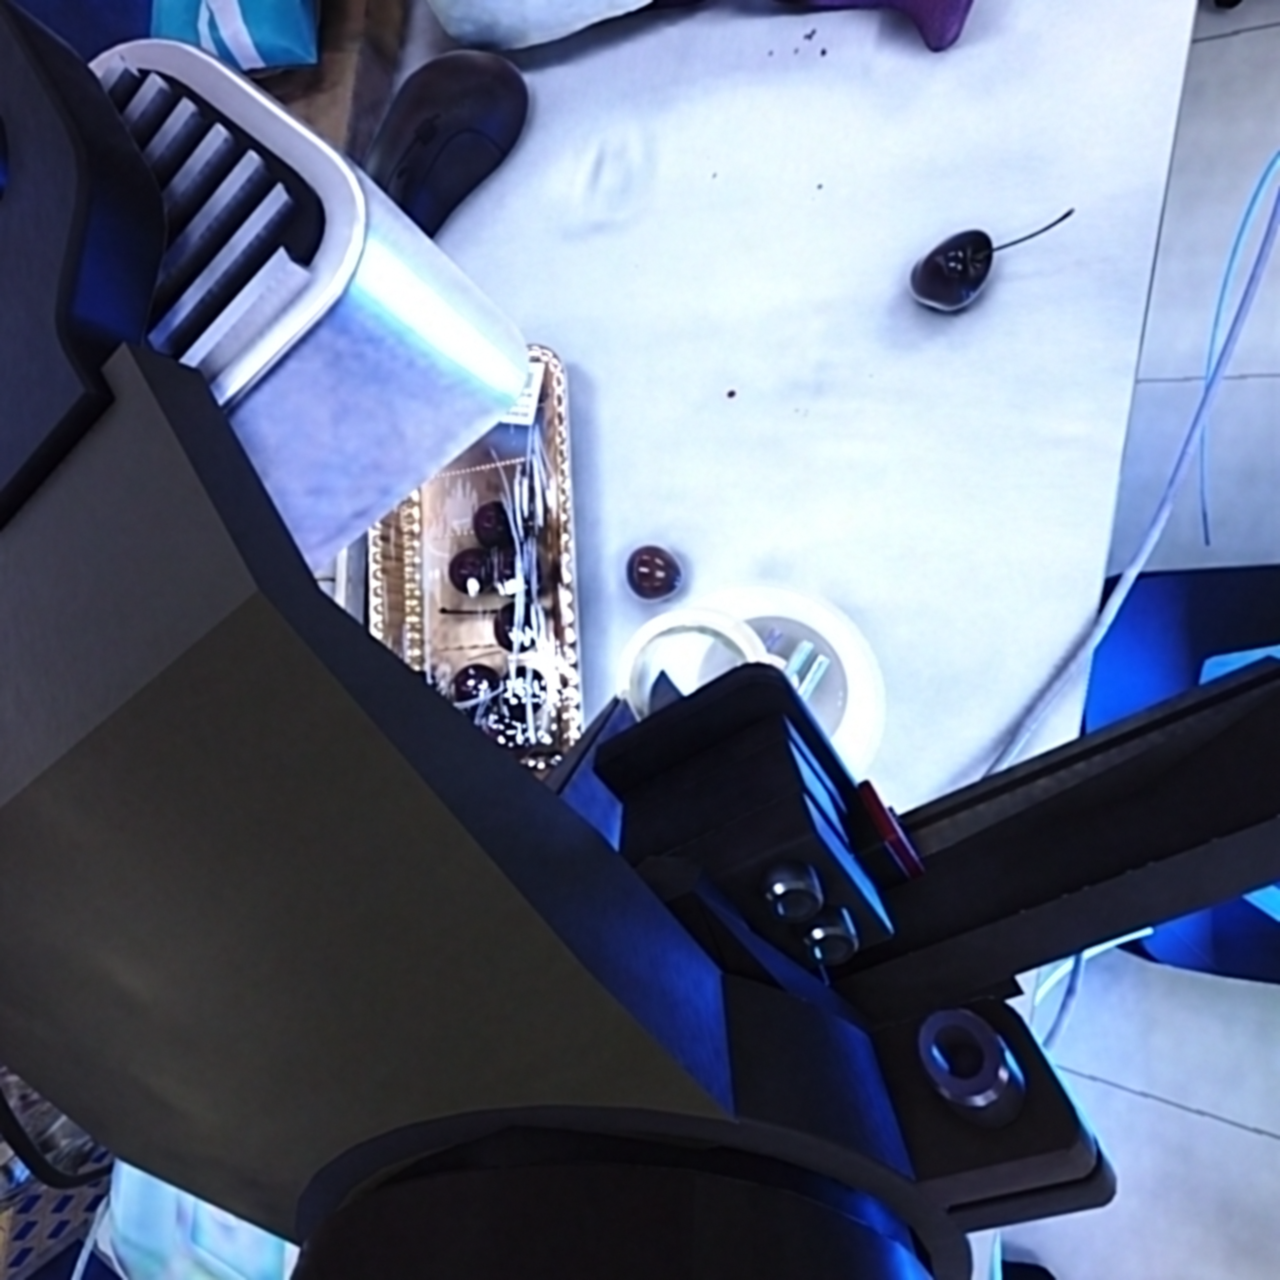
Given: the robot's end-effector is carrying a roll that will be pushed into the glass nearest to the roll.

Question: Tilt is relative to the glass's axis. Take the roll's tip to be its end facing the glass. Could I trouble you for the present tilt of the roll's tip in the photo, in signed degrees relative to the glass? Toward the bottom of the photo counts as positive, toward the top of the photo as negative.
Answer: -10°
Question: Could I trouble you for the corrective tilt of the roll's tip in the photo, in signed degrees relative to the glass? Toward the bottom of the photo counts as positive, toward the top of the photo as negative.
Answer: +10°
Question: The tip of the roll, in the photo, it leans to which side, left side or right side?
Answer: left
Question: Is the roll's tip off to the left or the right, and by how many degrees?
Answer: The left, 5°
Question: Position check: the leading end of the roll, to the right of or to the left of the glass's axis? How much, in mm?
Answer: Left, 11.6 mm
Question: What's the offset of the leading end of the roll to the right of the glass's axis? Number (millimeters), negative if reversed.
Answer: -11.6
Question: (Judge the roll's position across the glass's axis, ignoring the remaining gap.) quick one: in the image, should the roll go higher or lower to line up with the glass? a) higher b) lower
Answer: b
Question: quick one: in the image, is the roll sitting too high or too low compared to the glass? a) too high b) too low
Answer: a
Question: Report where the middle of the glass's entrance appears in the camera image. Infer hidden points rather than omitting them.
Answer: [746, 700]
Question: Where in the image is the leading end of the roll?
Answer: [699, 676]
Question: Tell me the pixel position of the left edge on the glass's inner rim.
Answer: [636, 697]
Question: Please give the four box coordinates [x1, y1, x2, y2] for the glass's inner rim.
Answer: [637, 585, 873, 817]
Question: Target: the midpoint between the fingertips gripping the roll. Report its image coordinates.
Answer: [650, 692]
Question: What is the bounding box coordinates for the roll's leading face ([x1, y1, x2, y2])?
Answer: [632, 606, 771, 744]
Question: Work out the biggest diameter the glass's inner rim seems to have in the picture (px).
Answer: 238 px
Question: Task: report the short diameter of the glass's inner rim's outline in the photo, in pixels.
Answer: 228 px
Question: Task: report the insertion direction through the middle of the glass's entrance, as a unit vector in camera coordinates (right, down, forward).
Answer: [0.33, 0.05, 0.94]
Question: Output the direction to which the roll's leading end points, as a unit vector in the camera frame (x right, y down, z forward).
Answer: [0.24, -0.12, 0.96]
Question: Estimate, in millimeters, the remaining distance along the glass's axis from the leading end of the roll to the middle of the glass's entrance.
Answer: Can't tell exactly when looking along the axis: roughly 5 to 23 mm. A side view would settle it.
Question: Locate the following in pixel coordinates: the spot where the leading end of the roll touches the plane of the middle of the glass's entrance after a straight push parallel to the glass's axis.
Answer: [710, 675]
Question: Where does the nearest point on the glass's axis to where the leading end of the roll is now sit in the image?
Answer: [739, 703]
